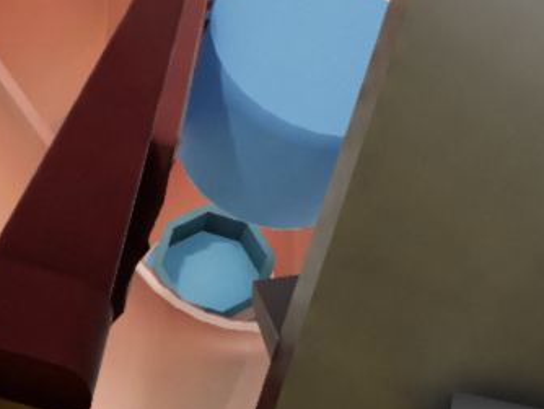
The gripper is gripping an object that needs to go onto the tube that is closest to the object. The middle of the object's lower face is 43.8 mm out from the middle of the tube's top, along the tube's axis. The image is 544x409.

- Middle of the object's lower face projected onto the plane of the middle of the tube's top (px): (219, 276)
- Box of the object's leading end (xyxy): [170, 73, 358, 234]
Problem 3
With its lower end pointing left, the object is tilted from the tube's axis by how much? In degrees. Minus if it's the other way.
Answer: 4
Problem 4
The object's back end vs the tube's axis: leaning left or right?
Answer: Right
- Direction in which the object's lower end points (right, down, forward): [-0.28, 0.60, 0.75]
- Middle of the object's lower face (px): (266, 149)
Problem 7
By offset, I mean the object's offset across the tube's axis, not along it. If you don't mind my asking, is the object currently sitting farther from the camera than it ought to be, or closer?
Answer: closer
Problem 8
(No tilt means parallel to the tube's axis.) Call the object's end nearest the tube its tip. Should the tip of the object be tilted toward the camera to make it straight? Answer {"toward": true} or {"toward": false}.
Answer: {"toward": false}
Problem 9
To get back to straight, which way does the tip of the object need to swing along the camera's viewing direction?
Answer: Away from the camera
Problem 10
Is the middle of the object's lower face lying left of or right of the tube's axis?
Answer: Right
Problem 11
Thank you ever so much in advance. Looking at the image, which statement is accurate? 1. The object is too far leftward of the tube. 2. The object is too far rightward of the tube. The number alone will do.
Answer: 2
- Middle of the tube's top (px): (215, 260)
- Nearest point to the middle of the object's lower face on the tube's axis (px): (260, 131)
